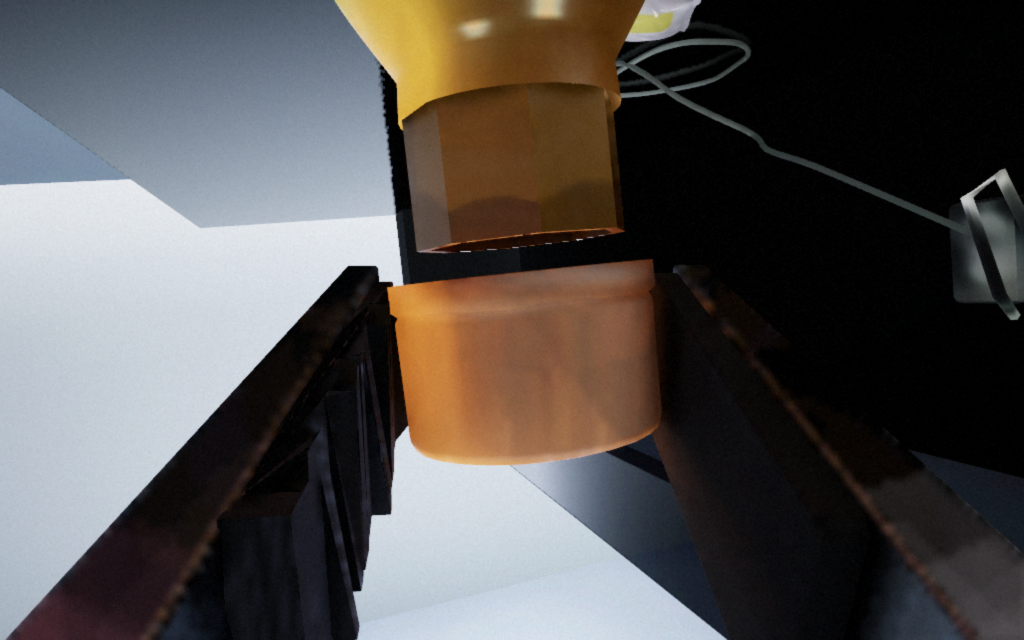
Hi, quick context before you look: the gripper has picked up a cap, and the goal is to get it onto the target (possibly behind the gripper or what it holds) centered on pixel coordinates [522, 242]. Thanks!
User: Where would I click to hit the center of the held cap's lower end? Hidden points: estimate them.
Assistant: (519, 273)
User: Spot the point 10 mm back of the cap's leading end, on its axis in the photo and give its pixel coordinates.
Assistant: (528, 357)
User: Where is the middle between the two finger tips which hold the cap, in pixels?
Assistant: (525, 341)
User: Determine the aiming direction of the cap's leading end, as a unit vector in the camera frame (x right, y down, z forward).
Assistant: [-0.11, -0.99, -0.06]
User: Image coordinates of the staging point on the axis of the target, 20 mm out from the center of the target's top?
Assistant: (538, 403)
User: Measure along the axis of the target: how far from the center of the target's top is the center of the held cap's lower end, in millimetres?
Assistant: 3.8 mm
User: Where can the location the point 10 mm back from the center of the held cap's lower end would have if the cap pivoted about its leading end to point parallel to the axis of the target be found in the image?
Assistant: (527, 357)
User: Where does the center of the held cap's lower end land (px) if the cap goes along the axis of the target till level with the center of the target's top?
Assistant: (516, 242)
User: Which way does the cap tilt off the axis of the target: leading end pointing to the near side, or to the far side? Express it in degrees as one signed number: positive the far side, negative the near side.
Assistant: 0
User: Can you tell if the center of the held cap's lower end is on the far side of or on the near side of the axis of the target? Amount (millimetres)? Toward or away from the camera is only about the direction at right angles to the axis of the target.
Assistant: Hard to tell from this view: somewhere between 10.0 mm to the near side and 0.0 mm. I'd look again from closer, or from another side.
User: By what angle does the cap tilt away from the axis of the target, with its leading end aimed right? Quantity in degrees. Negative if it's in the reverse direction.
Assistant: 0
